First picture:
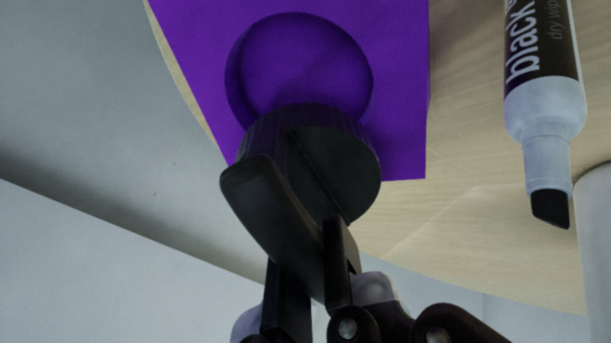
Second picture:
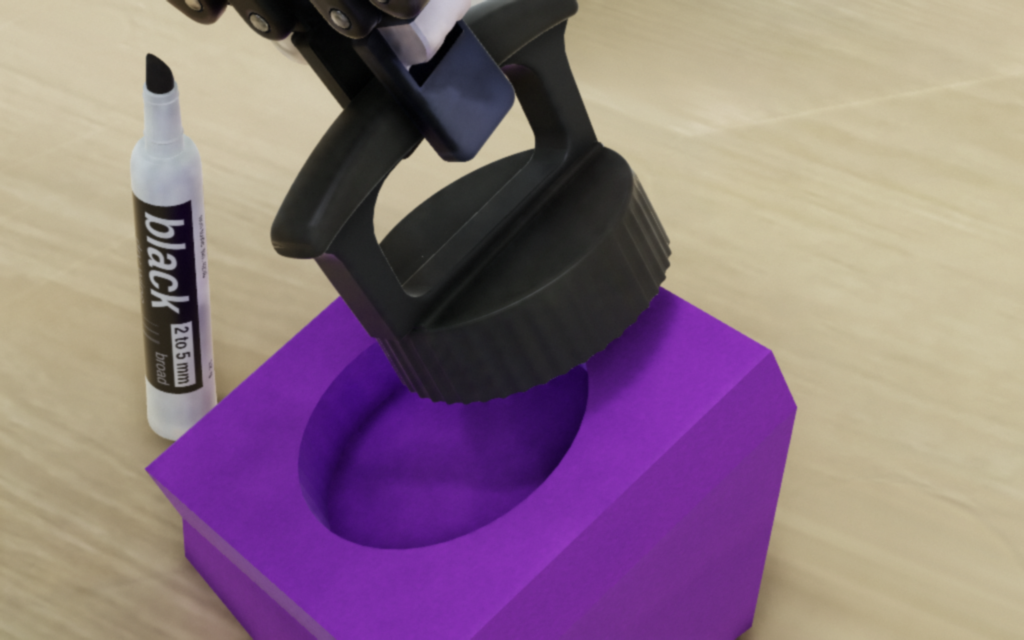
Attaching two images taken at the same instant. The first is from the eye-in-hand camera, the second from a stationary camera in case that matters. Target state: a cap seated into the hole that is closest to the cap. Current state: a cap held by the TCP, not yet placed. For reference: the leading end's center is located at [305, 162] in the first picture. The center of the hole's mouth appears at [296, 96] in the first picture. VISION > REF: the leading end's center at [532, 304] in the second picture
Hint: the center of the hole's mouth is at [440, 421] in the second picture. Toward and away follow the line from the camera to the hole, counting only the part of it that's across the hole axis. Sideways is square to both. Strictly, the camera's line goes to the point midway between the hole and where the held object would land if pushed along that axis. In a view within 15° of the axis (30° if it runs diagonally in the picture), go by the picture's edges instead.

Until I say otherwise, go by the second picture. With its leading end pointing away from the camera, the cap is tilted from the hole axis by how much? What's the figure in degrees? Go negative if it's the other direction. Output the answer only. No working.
-13
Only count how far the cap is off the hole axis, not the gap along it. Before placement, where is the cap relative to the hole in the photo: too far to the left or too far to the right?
It's too far to the right.
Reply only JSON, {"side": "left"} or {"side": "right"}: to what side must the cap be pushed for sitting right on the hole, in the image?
{"side": "left"}
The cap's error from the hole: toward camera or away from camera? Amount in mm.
Away from camera, 8 mm.
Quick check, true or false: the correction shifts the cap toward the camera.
True
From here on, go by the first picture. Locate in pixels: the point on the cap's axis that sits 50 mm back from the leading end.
[312, 243]
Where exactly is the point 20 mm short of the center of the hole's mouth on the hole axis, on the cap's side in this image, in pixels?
[287, 115]
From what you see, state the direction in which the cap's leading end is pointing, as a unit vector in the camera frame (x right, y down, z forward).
[-0.05, -0.64, 0.77]
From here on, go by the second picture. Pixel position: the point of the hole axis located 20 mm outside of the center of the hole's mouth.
[405, 364]
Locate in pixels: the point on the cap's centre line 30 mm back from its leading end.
[474, 200]
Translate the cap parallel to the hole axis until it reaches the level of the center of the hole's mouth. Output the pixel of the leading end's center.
[546, 331]
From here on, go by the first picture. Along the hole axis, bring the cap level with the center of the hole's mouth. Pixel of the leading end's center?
[308, 152]
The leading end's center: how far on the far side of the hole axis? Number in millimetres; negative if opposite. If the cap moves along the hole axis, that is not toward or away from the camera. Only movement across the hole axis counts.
28
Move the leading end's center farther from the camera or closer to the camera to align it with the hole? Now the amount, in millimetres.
Closer, 28 mm
